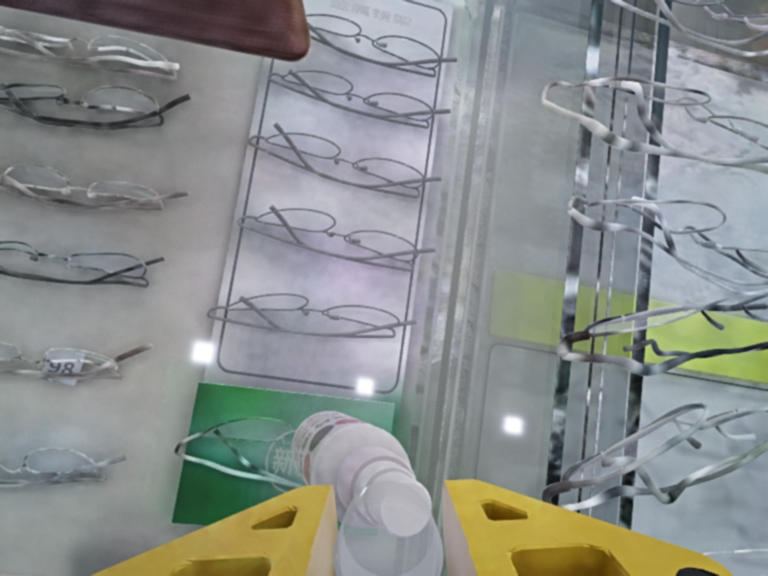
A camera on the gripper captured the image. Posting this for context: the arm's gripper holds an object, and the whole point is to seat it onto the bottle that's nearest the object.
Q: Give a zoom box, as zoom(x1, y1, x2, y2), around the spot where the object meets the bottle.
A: zoom(260, 316, 520, 576)
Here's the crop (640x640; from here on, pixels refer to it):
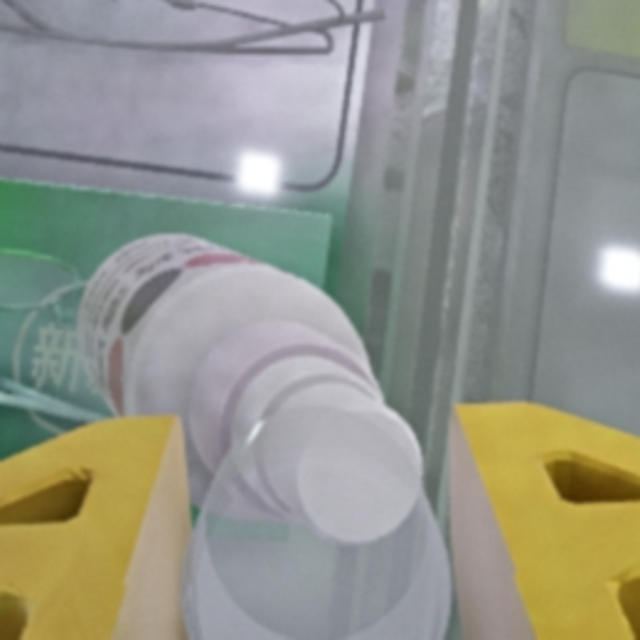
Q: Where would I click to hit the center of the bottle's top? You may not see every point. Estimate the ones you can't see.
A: (359, 475)
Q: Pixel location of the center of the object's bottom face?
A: (316, 521)
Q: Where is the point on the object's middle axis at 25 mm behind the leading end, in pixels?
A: (316, 591)
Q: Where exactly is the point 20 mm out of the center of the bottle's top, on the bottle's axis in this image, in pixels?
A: (427, 530)
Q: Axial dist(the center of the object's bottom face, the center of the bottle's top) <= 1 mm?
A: No
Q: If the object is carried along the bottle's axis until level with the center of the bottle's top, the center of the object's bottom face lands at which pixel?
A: (253, 457)
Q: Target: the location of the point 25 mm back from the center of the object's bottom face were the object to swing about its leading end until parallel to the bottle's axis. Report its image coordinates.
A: (418, 626)
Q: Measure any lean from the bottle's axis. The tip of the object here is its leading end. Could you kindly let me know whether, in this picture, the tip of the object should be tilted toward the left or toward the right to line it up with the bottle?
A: The tip should be tilted toward the left.
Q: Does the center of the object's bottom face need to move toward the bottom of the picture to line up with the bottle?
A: Yes
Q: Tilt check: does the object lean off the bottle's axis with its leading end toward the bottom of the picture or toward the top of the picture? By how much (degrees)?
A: Down, 5°
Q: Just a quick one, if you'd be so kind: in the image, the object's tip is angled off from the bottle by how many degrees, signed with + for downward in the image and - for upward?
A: +5°
